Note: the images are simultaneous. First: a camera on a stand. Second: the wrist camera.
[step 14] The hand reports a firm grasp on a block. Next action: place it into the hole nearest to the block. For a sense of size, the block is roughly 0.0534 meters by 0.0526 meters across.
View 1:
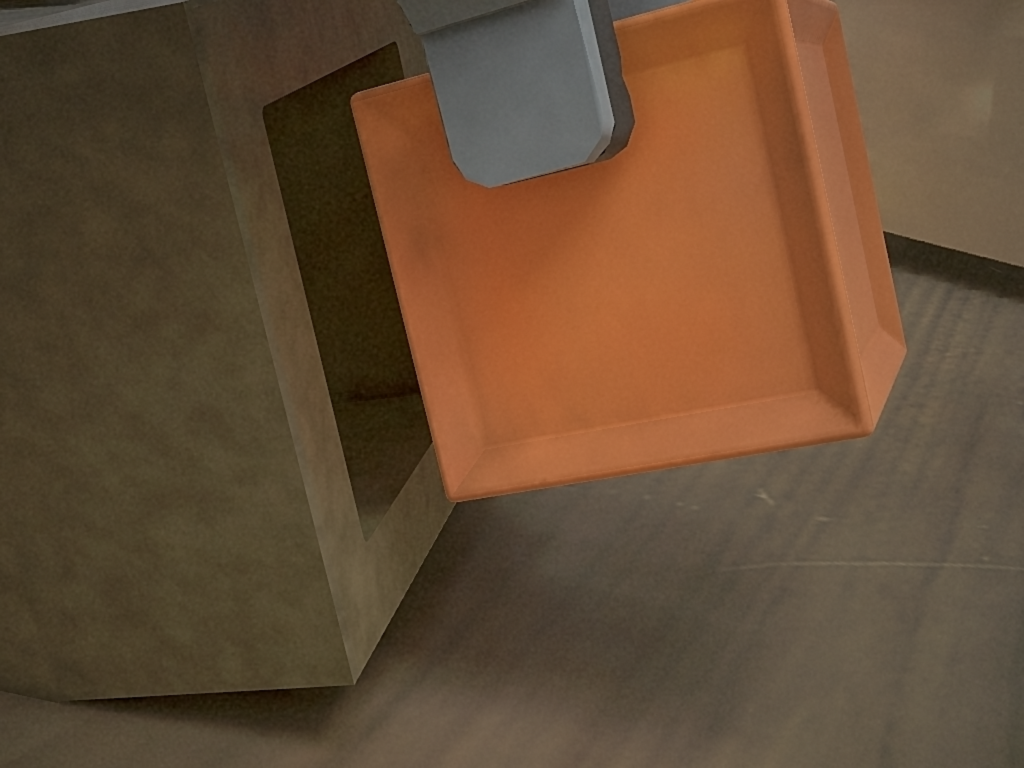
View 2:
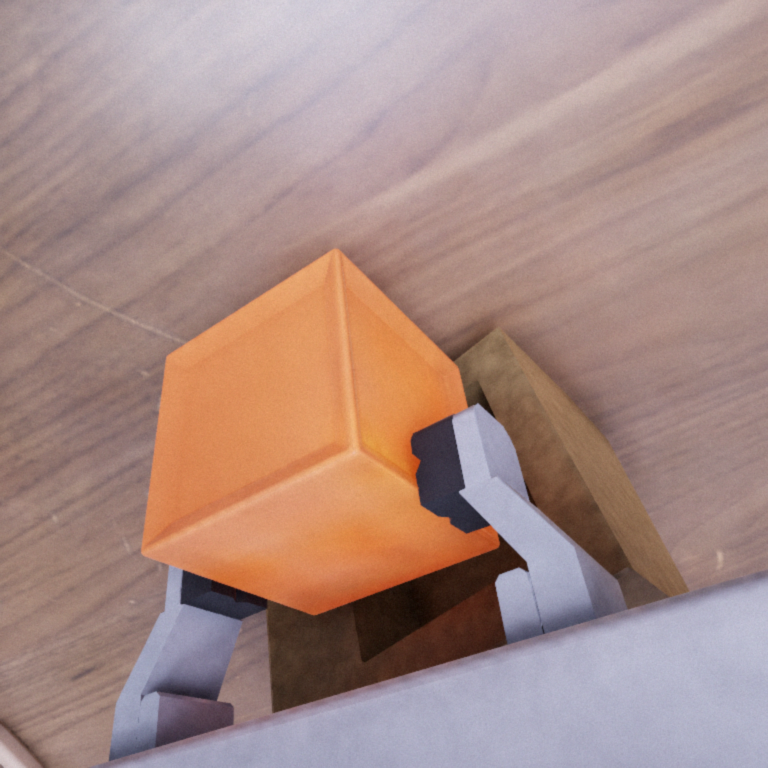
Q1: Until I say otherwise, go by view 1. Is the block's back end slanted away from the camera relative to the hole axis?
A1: No

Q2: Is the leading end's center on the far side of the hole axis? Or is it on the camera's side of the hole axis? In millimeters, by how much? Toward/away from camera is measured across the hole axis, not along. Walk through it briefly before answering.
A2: View 1: leading end at (470, 277), hole at (382, 271)
View 2: leading end at (389, 487), hole at (423, 511)
Let g be the gap along the axis, d the offset away from view 1's camera, and s the offset downward in view 1
s ≈ 2.4 mm
In view 1 it looks 12.2 mm out along the axis: 0.94 g + 0.33 d = 12.2
In view 2 it looks -0.7 mm across the axis (down is positive): 0.68 d - 0.73 s = -0.7
Solving: g = 12.4 mm, d = 1.5 mm
Answer: Far side, 1.5 mm

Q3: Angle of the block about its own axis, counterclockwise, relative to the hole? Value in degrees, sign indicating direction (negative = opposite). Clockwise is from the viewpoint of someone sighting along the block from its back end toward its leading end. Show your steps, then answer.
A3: Across its leading end, its midline runs from (427, 93) to (513, 455)
Matched to the hole, that would run from (414, 96) to (522, 445)
So it's rolled about 10° clockwise
Answer: -10

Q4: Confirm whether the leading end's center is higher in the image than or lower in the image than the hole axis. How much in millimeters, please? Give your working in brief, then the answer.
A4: Leading end at (470, 277), hole at (382, 271)
Gap along the axis ≈ 12.4 mm
Pushed straight in, it lands at (388, 287)
Its miss has a component of 17.0 px down in the image
Scale that way ≈ 7.03 px/mm
Offset = 17.0 / 7.03 = 2.4 mm
Answer: Lower, 2.4 mm

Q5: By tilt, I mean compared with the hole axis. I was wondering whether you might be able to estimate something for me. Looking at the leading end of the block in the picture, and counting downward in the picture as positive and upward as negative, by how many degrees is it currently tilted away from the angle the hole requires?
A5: +5°

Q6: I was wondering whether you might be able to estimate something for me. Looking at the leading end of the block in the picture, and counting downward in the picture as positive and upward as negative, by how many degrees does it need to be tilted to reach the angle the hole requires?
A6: -5°

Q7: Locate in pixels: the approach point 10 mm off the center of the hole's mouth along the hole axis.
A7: (449, 262)

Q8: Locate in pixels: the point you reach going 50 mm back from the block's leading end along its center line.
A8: (822, 200)

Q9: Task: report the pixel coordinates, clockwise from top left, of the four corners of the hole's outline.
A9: (260, 107), (396, 40), (468, 387), (365, 545)

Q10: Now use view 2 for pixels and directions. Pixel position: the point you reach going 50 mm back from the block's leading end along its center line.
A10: (255, 402)

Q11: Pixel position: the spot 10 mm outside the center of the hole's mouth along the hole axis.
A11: (400, 497)

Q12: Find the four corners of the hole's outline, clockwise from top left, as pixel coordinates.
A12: (332, 489), (477, 378), (554, 543), (362, 664)

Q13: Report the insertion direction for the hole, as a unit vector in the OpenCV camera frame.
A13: [0.65, 0.49, 0.58]

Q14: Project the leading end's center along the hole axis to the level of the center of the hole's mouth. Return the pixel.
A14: (418, 505)
